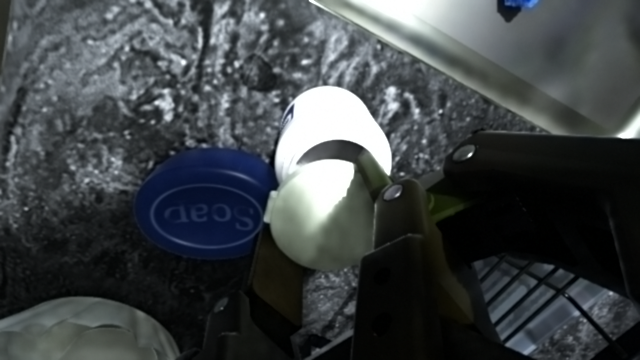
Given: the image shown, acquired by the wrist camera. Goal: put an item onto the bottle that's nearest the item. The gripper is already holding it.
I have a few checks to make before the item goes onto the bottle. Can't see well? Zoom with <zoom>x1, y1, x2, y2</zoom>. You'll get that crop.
<zoom>230, 70, 460, 300</zoom>
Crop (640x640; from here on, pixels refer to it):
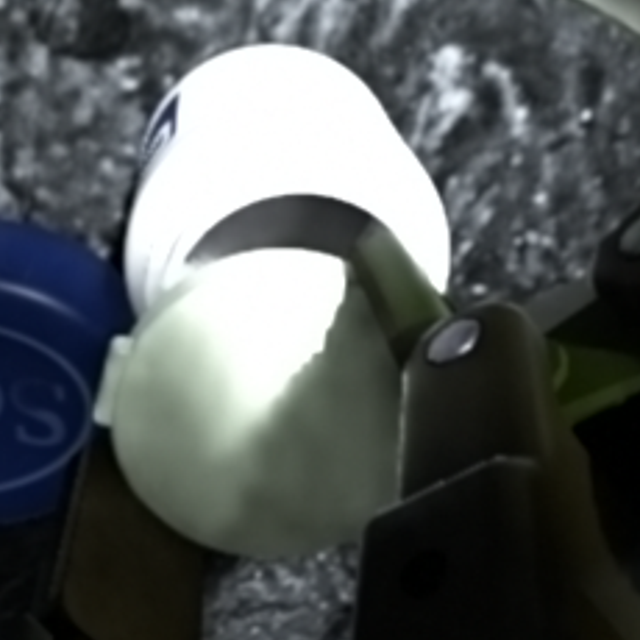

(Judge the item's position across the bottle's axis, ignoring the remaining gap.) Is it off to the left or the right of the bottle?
left

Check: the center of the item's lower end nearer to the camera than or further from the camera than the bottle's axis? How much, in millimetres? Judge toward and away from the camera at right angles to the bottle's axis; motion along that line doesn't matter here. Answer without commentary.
further, 10.1 mm

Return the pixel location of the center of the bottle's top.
[296, 311]

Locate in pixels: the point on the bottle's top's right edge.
[433, 287]

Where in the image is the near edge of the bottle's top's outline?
[274, 181]

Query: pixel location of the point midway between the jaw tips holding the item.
[272, 394]

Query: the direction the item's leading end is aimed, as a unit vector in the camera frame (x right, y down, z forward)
[-0.05, -0.42, 0.90]

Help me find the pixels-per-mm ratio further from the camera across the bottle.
6.7

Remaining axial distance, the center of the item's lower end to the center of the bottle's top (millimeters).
4.0 mm

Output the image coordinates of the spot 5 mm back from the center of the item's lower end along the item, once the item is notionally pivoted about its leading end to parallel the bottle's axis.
[277, 415]

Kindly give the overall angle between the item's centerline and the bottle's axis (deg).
0°
